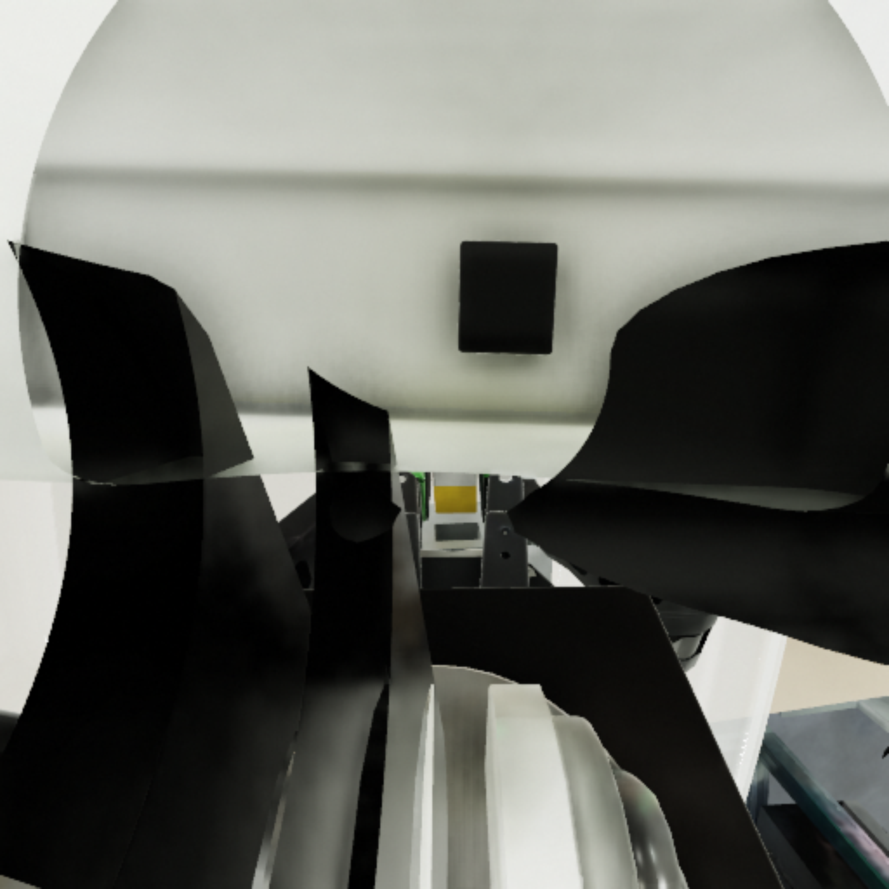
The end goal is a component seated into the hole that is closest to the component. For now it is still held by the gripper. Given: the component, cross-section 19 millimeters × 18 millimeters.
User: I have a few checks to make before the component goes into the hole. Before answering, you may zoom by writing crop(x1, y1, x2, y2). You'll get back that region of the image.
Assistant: crop(380, 410, 560, 590)
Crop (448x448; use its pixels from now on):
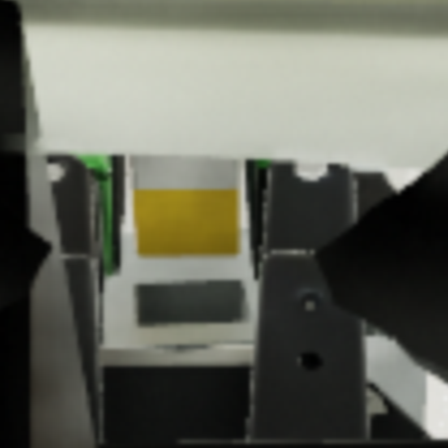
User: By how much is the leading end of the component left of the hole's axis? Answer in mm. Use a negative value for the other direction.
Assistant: +0.3
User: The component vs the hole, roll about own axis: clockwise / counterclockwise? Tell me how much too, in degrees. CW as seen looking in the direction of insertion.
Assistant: clockwise, 5°
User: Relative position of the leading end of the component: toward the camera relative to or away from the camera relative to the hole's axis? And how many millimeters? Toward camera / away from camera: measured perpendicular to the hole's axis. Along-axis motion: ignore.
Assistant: away, 5.8 mm
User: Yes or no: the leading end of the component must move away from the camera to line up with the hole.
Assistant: no
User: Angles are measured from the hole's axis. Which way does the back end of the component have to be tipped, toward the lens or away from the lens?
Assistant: Toward the lens
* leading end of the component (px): (188, 256)
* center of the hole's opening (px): (191, 301)
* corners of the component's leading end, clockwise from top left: (137, 253), (240, 253), (240, 259), (135, 259)
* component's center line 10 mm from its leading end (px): (187, 203)
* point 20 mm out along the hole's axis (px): (188, 195)
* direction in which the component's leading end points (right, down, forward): [0.02, 0.99, 0.12]
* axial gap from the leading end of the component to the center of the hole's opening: 6.4 mm
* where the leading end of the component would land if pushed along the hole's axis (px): (189, 289)
